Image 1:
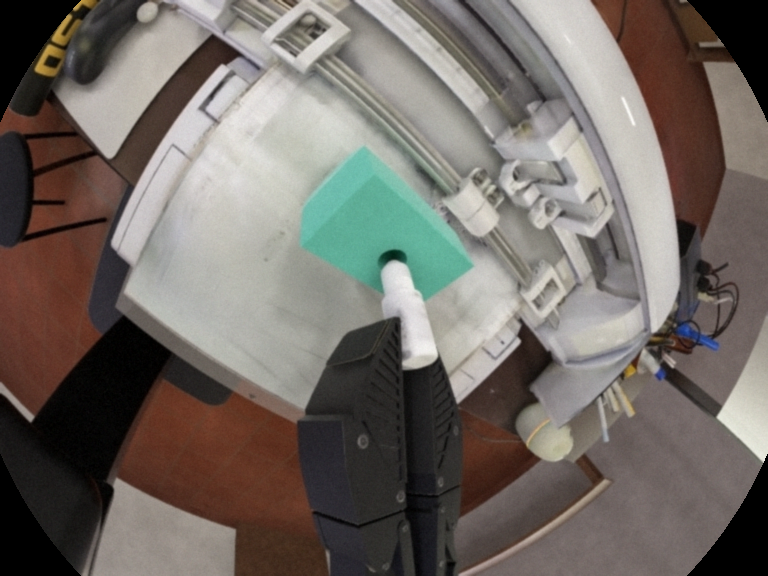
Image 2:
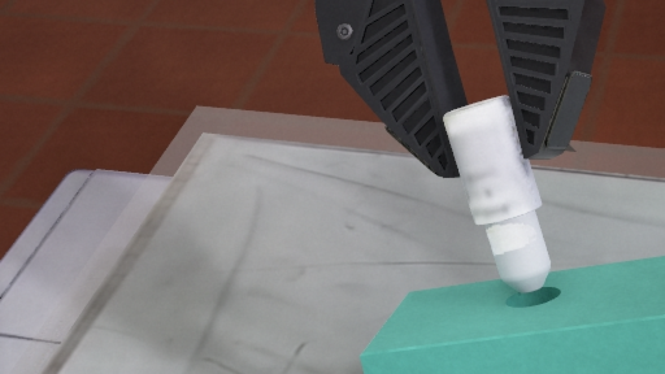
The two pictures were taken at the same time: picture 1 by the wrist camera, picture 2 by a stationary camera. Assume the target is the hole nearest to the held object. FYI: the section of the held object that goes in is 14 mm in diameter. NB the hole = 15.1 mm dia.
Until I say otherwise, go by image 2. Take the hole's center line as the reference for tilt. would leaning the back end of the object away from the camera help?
no
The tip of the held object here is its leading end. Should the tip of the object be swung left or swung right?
It should be swung left.
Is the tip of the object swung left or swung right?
It's swung right.
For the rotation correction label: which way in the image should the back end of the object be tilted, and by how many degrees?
Right, 4°
